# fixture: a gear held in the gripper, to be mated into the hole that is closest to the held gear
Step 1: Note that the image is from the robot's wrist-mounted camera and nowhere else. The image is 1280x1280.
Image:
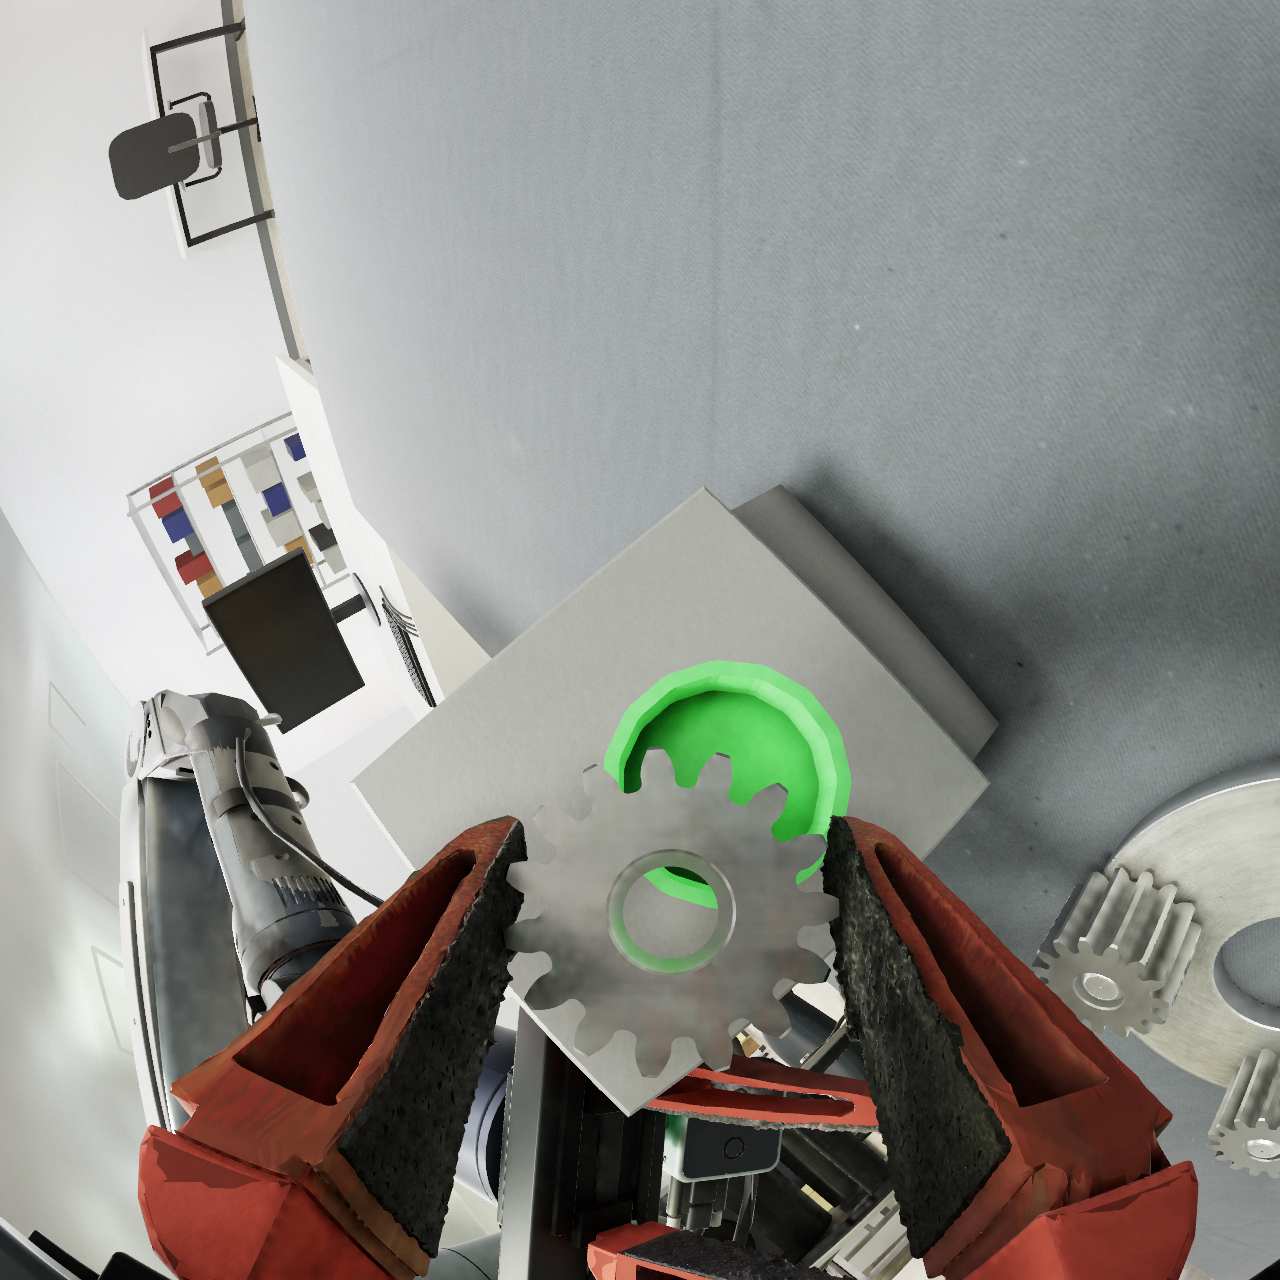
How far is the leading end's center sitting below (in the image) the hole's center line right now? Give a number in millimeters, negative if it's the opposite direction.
22.2
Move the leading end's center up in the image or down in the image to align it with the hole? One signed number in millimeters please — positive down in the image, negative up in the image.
-22.2
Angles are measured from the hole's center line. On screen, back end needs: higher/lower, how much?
Lower, 8°
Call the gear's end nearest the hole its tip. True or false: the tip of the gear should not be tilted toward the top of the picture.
False
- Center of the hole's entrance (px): (728, 783)
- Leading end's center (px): (670, 912)
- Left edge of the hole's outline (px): (617, 784)
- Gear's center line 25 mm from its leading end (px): (670, 912)
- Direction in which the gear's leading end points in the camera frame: [0.05, 0.41, 0.91]
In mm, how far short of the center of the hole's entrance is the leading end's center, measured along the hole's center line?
Hard to tell when looking along the axis: probably 16 to 29 mm. A look from the side would settle it.
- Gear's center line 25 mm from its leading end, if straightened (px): (672, 940)
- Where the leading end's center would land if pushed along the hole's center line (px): (669, 897)
